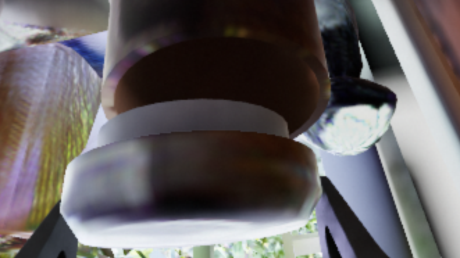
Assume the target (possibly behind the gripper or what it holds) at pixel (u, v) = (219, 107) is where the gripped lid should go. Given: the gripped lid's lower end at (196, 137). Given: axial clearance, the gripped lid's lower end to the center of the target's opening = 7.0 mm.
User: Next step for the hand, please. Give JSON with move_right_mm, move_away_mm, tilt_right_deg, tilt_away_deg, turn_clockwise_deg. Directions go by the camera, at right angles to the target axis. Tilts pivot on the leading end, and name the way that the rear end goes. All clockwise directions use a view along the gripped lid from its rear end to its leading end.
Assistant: {"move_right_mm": 8.6, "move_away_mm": -8.4, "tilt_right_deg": 0, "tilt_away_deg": -11, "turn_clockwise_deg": 0}
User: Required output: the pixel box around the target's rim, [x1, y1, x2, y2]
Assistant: [114, 36, 319, 155]
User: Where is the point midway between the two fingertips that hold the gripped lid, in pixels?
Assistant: (197, 196)
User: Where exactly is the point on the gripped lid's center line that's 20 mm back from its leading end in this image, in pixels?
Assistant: (197, 195)
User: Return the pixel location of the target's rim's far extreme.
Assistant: (219, 155)
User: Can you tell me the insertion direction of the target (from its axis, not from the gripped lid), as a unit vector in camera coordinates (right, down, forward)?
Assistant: [-0.10, -0.75, 0.65]
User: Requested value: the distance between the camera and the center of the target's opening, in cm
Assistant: 14.3 cm
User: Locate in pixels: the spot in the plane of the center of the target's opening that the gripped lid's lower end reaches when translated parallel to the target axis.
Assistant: (196, 121)
